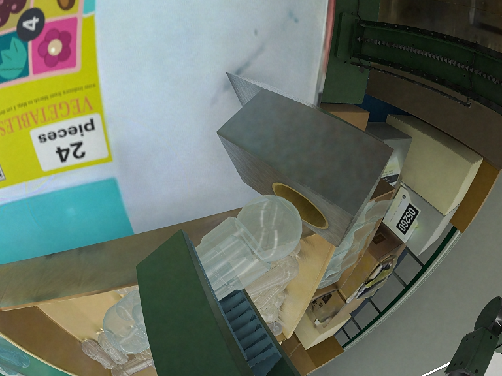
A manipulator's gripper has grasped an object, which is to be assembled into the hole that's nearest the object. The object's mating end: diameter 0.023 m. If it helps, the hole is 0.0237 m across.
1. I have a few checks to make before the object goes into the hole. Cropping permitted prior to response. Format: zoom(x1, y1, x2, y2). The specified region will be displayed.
zoom(190, 130, 400, 340)
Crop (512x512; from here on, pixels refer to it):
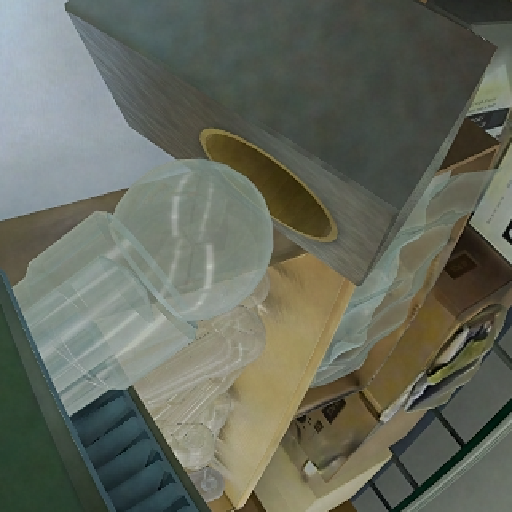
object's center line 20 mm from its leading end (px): x=145, y=274

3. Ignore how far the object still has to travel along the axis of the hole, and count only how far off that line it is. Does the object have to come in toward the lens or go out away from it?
out

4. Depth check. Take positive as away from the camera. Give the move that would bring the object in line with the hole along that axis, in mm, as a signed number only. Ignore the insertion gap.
+3.4

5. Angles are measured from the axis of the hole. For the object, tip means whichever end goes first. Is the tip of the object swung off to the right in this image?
Yes.

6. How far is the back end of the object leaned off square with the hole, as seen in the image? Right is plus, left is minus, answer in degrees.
-12°
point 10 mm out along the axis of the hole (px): x=225, y=238
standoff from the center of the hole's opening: 2.2 mm

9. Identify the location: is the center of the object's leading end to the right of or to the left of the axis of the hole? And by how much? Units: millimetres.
1.2 mm left
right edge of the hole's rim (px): x=327, y=236
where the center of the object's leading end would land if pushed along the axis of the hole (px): x=264, y=177
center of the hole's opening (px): x=266, y=187
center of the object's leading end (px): x=255, y=188
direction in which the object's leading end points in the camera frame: [0.79, -0.62, 0.02]

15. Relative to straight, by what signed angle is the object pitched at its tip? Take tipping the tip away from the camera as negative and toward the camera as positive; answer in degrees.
+9°

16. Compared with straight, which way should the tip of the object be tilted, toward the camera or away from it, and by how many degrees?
Away from the camera, 9°
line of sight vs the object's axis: 84°
